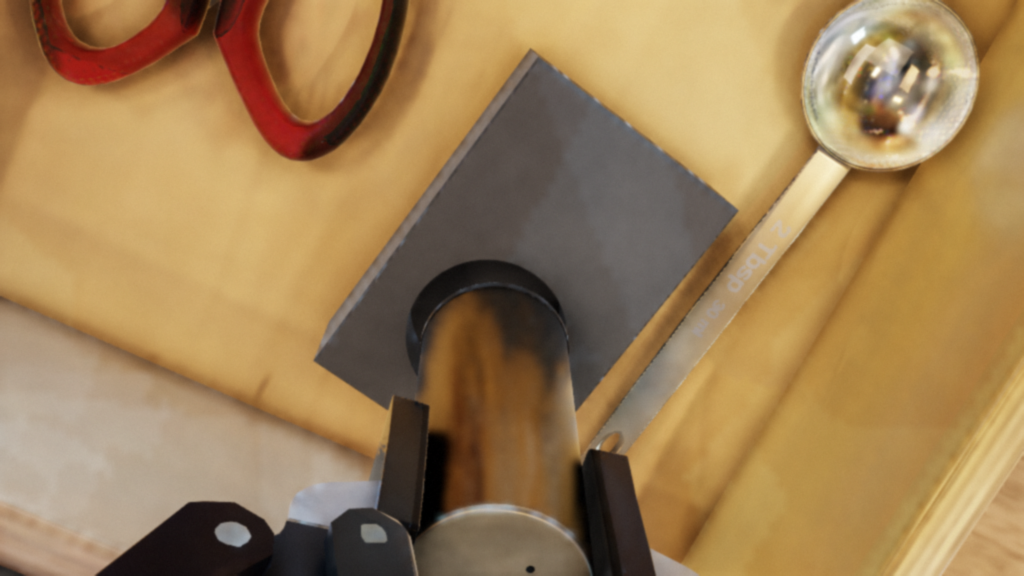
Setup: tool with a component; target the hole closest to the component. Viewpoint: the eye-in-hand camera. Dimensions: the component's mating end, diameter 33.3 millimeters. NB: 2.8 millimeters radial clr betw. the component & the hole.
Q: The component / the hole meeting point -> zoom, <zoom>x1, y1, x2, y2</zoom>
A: <zoom>220, 86, 710, 576</zoom>
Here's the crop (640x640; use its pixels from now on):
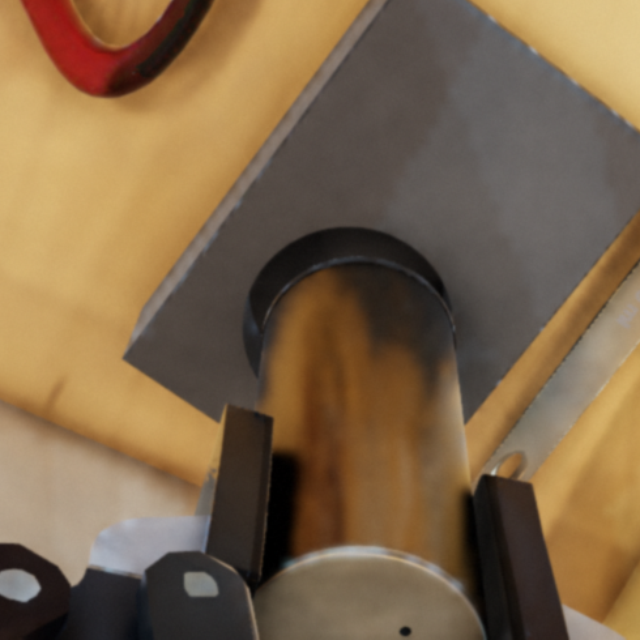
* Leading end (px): [358, 343]
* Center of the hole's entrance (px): [348, 329]
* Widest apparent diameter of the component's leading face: 193 px
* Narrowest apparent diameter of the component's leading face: 168 px
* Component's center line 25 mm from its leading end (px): [359, 420]
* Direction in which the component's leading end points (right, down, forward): [-0.02, -0.43, 0.90]
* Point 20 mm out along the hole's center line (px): [350, 365]
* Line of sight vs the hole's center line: 18°
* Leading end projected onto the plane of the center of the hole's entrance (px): [356, 312]
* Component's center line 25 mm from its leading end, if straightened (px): [362, 395]

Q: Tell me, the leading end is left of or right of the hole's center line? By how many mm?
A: 2 mm right

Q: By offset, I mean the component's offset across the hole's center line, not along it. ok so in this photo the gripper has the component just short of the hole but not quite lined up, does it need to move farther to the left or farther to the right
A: farther to the left

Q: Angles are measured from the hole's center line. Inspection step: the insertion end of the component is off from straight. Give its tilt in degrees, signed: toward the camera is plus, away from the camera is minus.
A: 10°

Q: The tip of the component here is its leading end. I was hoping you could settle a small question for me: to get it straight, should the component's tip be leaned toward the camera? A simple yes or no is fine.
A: No

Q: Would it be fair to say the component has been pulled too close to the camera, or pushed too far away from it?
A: pulled

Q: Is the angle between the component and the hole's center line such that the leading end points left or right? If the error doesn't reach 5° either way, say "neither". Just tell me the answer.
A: neither
